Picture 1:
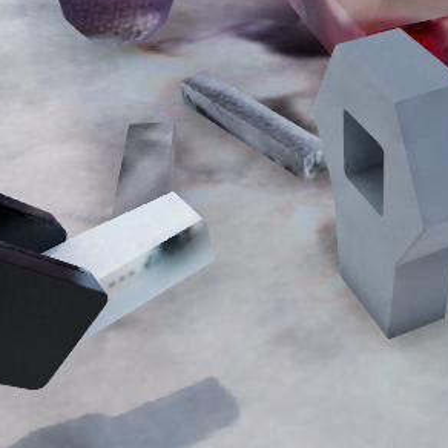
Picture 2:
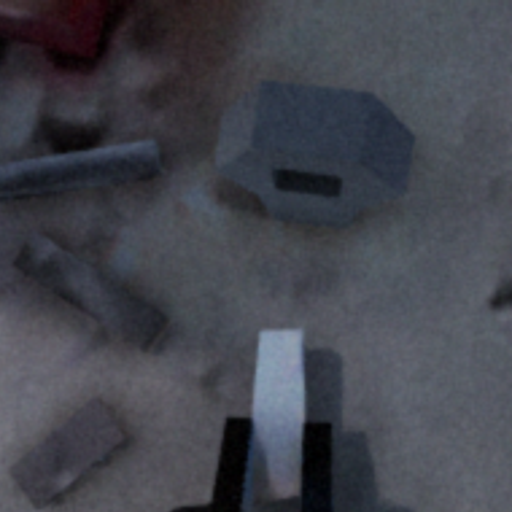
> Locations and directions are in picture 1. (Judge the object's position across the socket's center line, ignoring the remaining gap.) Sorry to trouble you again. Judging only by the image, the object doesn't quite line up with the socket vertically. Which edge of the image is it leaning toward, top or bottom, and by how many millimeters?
Bottom, 1.6 mm

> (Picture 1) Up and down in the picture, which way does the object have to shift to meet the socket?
Up

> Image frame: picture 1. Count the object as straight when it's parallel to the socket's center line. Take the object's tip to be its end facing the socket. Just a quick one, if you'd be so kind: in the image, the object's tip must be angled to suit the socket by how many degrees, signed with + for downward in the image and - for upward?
+10.0°

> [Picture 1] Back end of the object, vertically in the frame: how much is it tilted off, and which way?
10.0°, down

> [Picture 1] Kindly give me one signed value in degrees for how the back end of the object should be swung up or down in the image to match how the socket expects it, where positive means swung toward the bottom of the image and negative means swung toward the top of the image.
-10.0°
